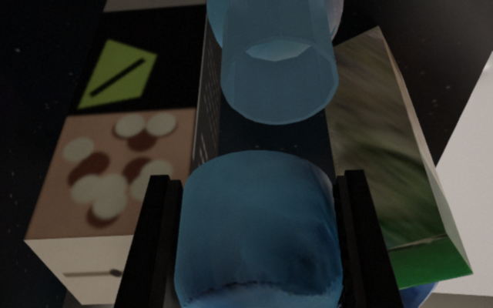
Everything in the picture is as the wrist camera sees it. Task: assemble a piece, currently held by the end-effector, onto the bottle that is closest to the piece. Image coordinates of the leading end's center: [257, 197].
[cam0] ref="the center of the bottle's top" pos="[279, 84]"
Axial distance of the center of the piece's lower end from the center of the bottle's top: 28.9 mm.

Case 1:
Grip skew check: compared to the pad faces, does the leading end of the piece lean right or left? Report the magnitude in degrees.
0 degrees
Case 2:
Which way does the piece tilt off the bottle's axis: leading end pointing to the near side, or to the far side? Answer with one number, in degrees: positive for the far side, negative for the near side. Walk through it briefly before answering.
If it were straight, the piece would be seen about 55° from end-on
It's seen about 56° from end-on
Its back end leans 56 - 55 = 1° to the far side, so its leading end points to the near side
Final answer: -1
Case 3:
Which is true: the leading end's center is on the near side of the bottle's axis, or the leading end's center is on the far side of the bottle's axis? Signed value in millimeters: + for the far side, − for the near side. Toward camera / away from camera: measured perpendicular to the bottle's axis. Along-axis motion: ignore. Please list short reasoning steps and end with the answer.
Leading end at [257, 197], bottle at [279, 84]
Gap along the axis ≈ 28.9 mm
Pushed straight on, it lands at [256, 118]
Its miss has a component of 32.0 px to the far side
Scale that way ≈ 2.52 px/mm
Offset = 32.0 / 2.52 = 12.7 mm
Final answer: 12.7
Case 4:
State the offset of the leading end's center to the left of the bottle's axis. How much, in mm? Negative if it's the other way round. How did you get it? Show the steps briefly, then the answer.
Leading end at [257, 197], bottle at [279, 84]
Gap along the axis ≈ 28.9 mm
Pushed straight on, it lands at [256, 118]
Its miss has a component of 24.7 px left
Scale that way ≈ 3.48 px/mm
Offset = 24.7 / 3.48 = 7.1 mm
Final answer: 7.1
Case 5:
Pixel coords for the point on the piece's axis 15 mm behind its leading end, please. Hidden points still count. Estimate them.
[258, 250]
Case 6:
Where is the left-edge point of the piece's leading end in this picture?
[183, 199]
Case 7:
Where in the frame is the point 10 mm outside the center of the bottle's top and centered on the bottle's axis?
[281, 110]
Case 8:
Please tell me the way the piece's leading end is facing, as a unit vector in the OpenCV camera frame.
[0.01, -0.77, 0.64]
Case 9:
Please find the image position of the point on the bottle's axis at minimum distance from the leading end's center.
[285, 166]
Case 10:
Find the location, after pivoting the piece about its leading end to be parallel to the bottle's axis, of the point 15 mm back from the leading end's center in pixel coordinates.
[258, 249]
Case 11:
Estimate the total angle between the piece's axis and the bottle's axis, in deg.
1
